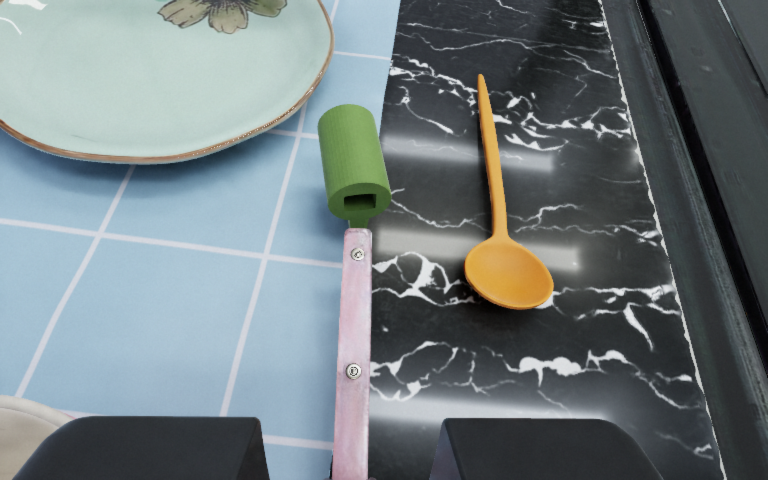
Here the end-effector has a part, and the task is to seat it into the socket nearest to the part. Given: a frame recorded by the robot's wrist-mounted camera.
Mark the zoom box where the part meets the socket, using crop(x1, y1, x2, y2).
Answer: crop(270, 150, 450, 330)
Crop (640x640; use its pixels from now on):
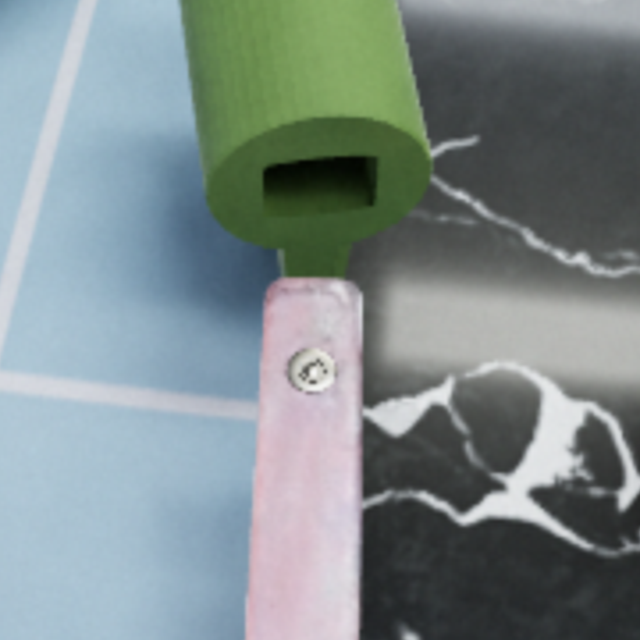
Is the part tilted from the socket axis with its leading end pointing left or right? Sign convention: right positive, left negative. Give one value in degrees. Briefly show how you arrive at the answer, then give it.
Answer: Leading end at (314, 292)
30 mm back along its center line: (306, 534)
If it were straight, that would be at (353, 525)
The difference has a component of 48.6 px left
At about 9.26 px/mm, that's 48.6 / 9.26 = 5.2 mm
Its back end leans asin(5.2 / 30) = 10° that way, so its leading end points right
=> 10
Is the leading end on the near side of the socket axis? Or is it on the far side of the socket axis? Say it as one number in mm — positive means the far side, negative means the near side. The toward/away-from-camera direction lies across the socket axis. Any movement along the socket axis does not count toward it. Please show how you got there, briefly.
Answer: Leading end at (314, 292), socket at (320, 187)
Gap along the axis ≈ 15.1 mm
Pushed straight in, it lands at (296, 188)
Its miss has a component of 2.4 px to the near side
Scale that way ≈ 4.77 px/mm
Offset = 2.4 / 4.77 = 0.5 mm
=> -0.5
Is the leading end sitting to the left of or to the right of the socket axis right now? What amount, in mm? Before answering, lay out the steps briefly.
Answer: Leading end at (314, 292), socket at (320, 187)
Gap along the axis ≈ 15.1 mm
Pushed straight in, it lands at (296, 188)
Its miss has a component of 23.3 px left
Scale that way ≈ 8.23 px/mm
Offset = 23.3 / 8.23 = 2.8 mm
=> Left, 2.8 mm
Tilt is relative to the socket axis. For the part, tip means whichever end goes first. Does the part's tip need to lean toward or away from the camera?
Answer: It needs to lean away from the camera.
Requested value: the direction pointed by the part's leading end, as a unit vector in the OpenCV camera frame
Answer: [0.00, -0.88, 0.47]
